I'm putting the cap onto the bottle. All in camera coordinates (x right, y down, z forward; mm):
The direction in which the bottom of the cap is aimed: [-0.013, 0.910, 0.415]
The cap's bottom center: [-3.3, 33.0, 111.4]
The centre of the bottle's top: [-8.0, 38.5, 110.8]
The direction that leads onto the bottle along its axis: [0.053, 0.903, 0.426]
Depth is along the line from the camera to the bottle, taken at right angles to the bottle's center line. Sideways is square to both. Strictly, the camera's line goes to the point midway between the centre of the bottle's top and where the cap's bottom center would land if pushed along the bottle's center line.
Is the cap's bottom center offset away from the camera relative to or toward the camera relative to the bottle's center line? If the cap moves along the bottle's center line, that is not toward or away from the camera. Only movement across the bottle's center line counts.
away

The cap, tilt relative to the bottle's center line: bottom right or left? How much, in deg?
left, 4°

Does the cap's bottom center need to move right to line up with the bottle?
no
